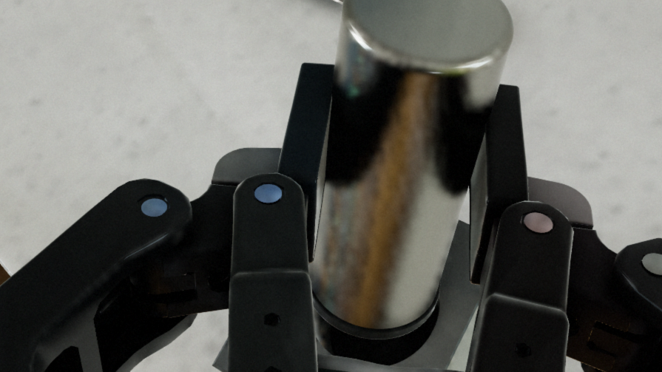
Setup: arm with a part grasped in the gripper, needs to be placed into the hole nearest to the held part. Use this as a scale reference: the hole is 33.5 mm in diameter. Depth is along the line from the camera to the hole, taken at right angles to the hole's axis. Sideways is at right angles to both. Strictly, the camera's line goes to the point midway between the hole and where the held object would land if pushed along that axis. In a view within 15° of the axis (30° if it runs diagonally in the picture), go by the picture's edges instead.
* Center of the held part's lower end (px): (371,283)
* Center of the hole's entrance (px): (372,300)
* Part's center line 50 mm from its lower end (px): (402,136)
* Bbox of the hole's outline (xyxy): [306, 236, 439, 367]
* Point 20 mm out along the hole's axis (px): (362,278)
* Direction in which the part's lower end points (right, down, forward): [-0.09, 0.70, 0.71]
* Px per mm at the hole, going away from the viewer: 3.9
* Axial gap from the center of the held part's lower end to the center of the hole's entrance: 8 mm
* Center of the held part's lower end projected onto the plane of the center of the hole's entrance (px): (374,290)
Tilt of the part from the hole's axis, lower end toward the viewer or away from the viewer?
Toward
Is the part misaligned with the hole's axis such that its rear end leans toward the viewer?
No
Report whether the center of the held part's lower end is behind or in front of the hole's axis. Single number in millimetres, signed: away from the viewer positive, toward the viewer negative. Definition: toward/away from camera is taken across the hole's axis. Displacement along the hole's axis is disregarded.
2
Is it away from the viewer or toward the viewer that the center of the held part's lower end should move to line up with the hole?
Toward
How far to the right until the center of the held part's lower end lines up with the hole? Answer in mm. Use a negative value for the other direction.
-1
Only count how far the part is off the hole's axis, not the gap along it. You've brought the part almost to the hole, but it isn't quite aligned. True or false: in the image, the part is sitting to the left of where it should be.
False
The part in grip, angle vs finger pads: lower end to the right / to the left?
Left
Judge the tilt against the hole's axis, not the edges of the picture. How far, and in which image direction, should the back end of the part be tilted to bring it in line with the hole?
20.9° to the left
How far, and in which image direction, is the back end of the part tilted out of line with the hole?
20.9° to the right
